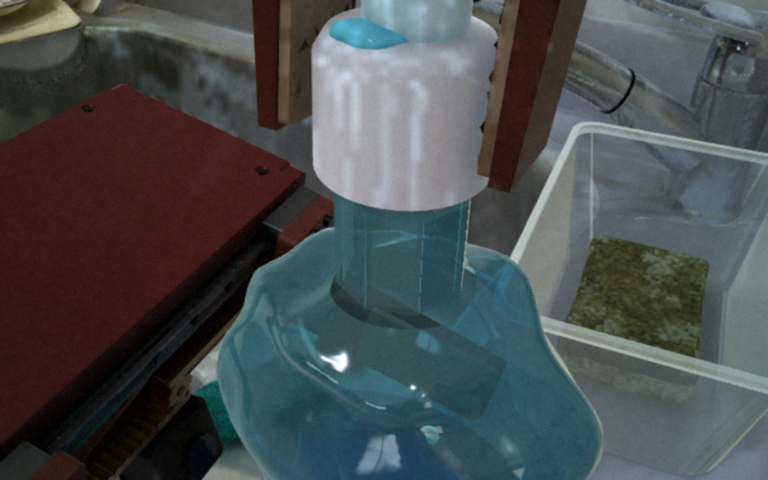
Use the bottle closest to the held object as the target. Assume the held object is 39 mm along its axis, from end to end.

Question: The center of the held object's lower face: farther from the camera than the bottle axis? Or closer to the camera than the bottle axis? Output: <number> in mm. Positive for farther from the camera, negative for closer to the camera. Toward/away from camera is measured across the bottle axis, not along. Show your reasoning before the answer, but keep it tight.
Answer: Leading end at [402, 161], bottle at [404, 184]
Gap along the axis ≈ 5.4 mm
Pushed straight on, it lands at [401, 188]
Its miss has a component of 4.4 px closer to the camera
Scale that way ≈ 2.88 px/mm
Offset = 4.4 / 2.88 = 1.5 mm
Final answer: -1.5
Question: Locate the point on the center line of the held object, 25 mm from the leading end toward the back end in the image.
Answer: [411, 19]
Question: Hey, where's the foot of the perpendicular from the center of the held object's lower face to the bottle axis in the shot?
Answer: [405, 157]
